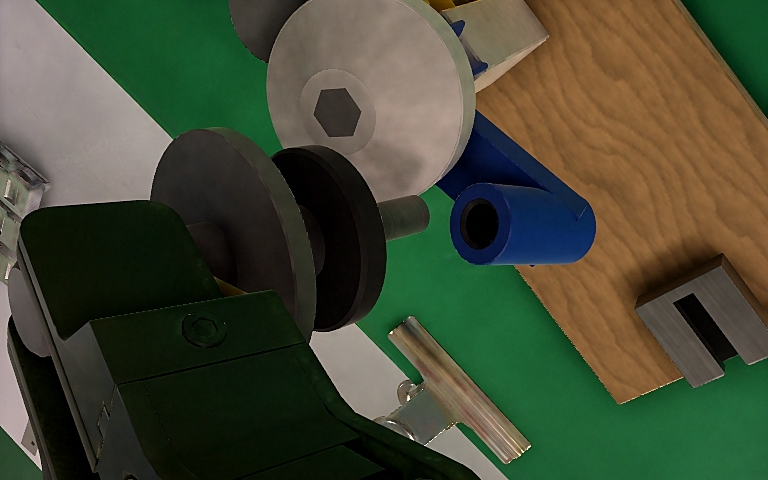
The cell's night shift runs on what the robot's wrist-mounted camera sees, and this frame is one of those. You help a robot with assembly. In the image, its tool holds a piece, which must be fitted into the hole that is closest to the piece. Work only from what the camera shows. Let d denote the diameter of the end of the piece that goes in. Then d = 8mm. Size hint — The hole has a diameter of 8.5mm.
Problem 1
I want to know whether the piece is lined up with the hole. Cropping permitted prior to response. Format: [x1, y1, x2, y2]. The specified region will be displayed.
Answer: [310, 40, 580, 310]
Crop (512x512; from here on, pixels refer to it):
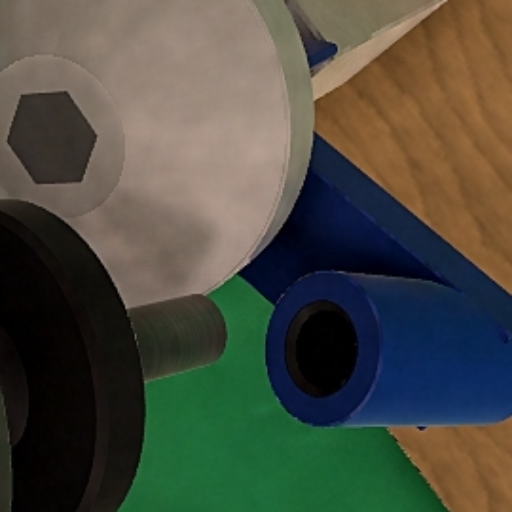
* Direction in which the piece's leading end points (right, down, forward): [0.72, -0.19, 0.67]
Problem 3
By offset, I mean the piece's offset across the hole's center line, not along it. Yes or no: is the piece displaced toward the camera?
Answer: No
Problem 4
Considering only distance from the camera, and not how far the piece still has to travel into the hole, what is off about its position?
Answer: It is too far from the camera
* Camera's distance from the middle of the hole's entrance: 15.5 cm
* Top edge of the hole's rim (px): (321, 307)
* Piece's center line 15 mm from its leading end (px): (104, 353)
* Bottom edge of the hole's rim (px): (319, 388)
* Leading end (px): (205, 328)
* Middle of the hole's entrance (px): (320, 348)
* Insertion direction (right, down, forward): [0.74, -0.01, 0.68]
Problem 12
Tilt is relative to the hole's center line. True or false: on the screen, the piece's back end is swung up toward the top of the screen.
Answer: False
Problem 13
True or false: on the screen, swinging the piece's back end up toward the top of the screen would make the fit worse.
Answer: False
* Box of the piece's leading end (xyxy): [179, 292, 231, 364]
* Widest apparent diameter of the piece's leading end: 73 px
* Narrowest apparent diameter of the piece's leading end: 51 px
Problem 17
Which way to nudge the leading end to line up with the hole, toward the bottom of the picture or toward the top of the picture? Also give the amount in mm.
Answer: 1.9 mm down
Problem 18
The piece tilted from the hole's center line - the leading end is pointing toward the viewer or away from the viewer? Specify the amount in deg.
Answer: 1 degree away
